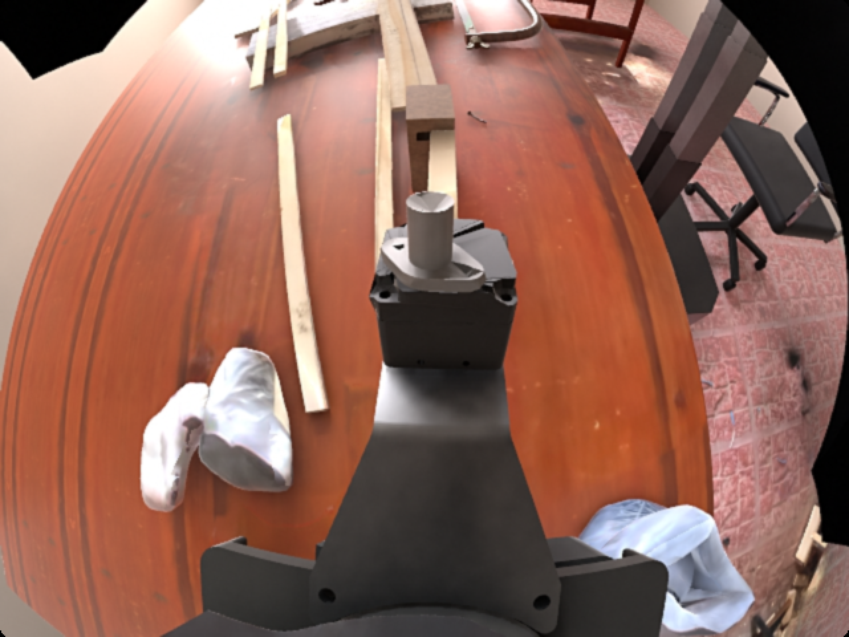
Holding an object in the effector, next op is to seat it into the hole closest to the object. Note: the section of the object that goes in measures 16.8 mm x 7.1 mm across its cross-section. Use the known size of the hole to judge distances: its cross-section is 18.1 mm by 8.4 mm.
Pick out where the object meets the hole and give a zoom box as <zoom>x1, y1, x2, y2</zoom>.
<zoom>380, 90, 520, 230</zoom>
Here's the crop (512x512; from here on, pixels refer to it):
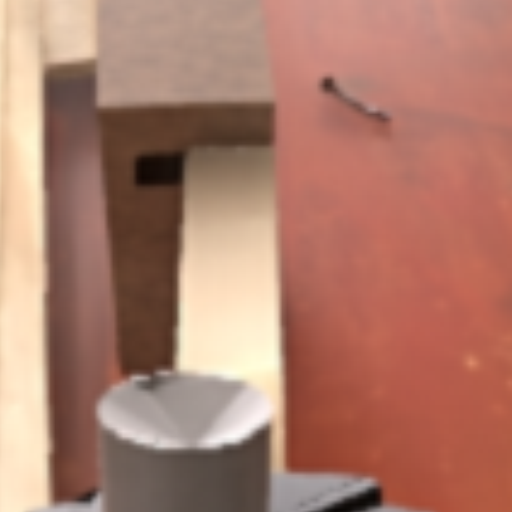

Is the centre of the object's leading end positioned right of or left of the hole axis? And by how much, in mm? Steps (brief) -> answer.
Leading end at (230, 157), hole at (183, 169)
Gap along the axis ≈ 0.3 mm
Pushed straight in, it lands at (230, 155)
Its miss has a component of 48.2 px right
Scale that way ≈ 5.34 px/mm
Offset = 48.2 / 5.34 = 9.0 mm
Answer: 9.0 mm right

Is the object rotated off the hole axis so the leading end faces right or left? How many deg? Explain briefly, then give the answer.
Leading end at (230, 157)
50 mm back along its center line: (229, 353)
If it were straight, that would be at (248, 353)
The difference has a component of 18.6 px left
At about 6.1 px/mm, that's 18.6 / 6.1 = 3.0 mm
Its tail end leans asin(3.0 / 50) = 3° that way, so its leading end points right
Answer: 3° right

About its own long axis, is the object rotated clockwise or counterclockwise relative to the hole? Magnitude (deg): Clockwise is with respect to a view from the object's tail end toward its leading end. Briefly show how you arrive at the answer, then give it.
Across its leading end, its midline runs from (186, 157) to (274, 156)
Matched to the hole, that would run from (186, 156) to (274, 157)
So it's rolled about 2° counterclockwise
Answer: 2° counterclockwise

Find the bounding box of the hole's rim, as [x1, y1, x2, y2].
[135, 151, 231, 186]

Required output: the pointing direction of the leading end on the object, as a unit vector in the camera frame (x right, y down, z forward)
[0.03, -0.94, 0.34]

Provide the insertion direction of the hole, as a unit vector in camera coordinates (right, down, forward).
[-0.03, -0.94, 0.35]

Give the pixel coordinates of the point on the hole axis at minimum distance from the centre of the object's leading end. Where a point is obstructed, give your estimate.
(183, 170)
